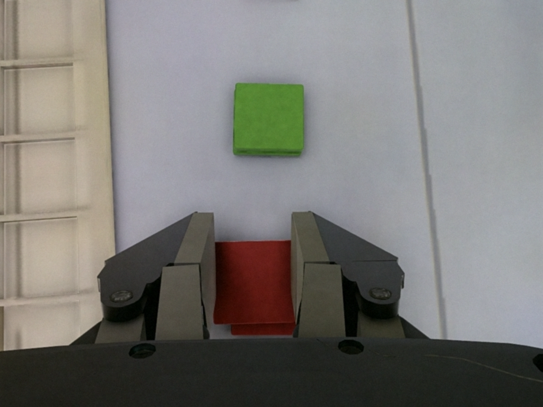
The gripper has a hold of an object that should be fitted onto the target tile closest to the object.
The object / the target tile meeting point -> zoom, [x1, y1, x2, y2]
[150, 180, 360, 390]
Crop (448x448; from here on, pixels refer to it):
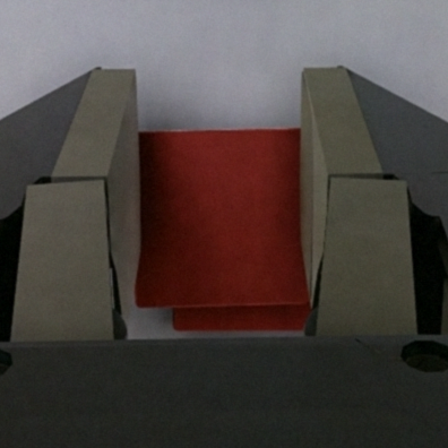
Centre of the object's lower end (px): x=221, y=215
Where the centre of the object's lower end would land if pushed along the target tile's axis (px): x=221, y=217

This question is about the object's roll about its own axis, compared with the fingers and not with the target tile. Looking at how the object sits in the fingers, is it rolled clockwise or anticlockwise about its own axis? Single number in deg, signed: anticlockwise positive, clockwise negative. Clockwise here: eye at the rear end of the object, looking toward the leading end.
1

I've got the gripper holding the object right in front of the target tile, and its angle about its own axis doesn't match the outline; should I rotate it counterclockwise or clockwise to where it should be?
Rotate it 2° clockwise.

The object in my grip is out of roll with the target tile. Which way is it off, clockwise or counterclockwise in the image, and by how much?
Counterclockwise, by 2°.

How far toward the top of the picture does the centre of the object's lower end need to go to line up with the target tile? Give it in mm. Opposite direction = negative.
-6

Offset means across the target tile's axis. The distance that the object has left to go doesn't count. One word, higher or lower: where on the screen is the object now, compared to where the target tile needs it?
higher
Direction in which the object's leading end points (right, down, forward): [-0.03, 0.05, 1.00]

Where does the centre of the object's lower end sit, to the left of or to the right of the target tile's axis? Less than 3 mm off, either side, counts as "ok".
Left

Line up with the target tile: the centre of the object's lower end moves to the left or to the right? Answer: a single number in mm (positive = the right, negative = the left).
5
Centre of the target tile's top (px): x=251, y=251
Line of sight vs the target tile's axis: 2°
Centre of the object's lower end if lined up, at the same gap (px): x=254, y=253
